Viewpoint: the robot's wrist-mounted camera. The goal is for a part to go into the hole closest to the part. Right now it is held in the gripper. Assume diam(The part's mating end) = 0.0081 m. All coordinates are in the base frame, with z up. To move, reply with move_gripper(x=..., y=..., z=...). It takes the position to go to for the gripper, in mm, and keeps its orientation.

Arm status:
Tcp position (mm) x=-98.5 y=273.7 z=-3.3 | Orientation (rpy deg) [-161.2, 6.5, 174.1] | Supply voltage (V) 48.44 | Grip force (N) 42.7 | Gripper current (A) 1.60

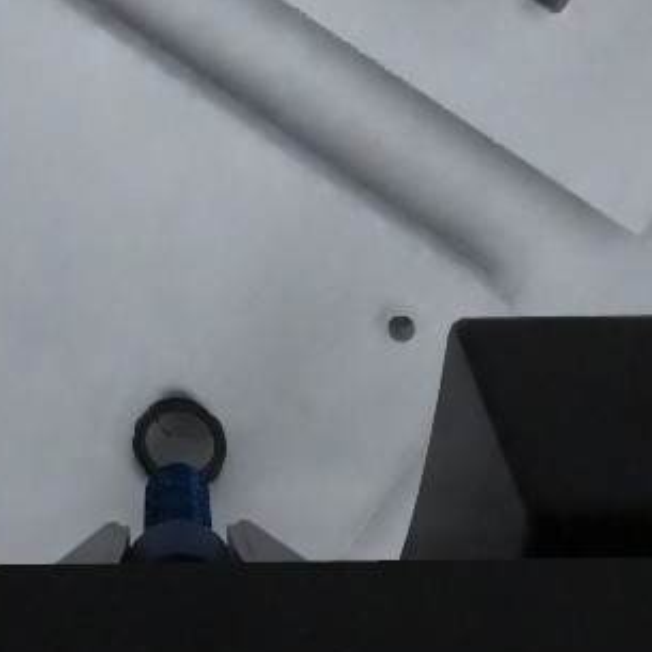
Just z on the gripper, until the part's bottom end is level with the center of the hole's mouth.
move_gripper(x=-98.5, y=273.7, z=-5.6)
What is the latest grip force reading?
42.7 N
